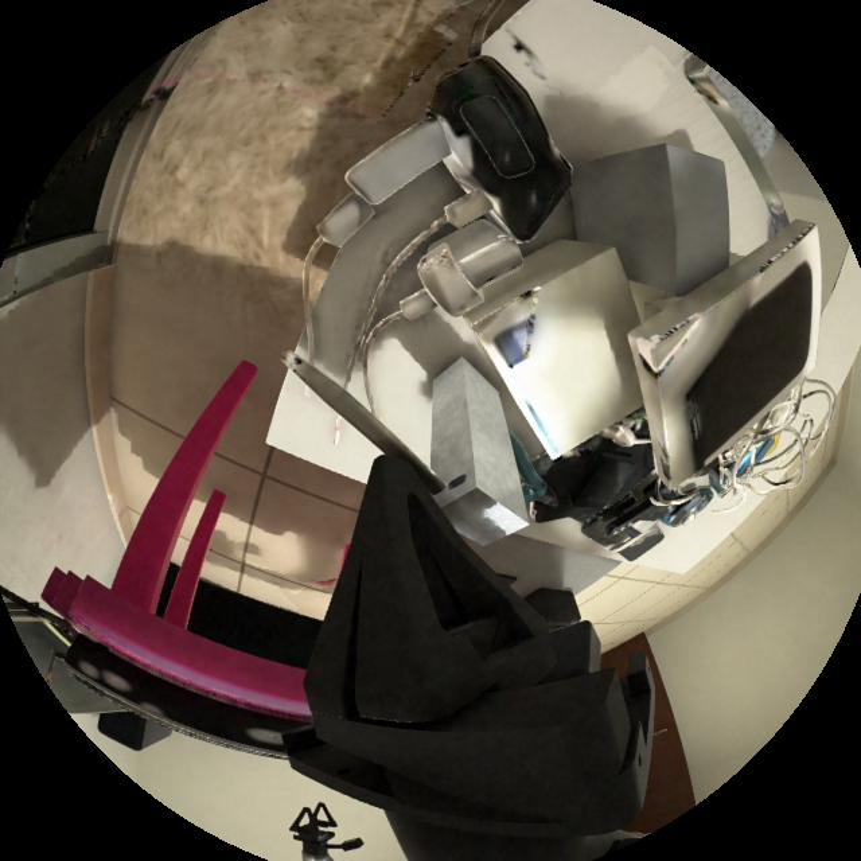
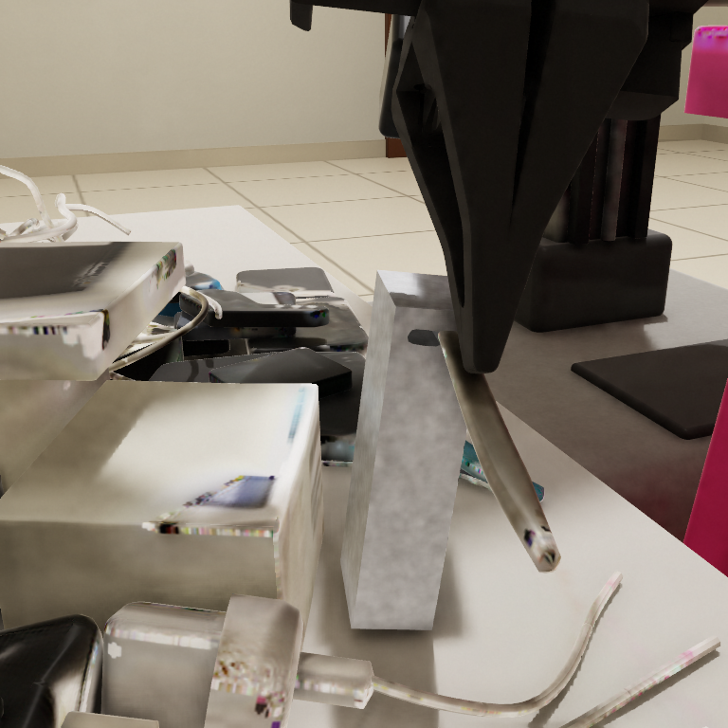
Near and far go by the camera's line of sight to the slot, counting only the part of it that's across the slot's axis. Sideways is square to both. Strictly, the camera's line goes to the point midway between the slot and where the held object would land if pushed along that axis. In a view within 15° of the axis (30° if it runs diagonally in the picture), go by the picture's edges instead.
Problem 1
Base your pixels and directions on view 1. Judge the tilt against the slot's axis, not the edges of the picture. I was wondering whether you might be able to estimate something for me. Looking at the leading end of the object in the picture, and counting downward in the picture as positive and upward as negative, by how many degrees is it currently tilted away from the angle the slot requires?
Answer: +6°

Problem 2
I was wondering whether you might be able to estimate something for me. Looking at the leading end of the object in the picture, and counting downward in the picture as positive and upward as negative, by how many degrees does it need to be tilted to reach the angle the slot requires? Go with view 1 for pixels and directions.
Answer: -6°

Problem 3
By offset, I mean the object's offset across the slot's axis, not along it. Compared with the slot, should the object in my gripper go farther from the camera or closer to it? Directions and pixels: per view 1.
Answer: It should go closer to the camera.

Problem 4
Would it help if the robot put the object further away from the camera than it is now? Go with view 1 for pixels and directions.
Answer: No

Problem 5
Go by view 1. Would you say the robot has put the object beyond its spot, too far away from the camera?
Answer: Yes

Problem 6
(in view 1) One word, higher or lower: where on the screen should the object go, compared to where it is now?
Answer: higher

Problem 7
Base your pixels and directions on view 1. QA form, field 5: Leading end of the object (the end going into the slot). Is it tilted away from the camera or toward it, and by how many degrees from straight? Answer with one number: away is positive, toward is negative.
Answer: -14°

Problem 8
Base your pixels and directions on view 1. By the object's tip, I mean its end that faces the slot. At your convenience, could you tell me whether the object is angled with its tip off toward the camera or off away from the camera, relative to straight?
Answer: Toward
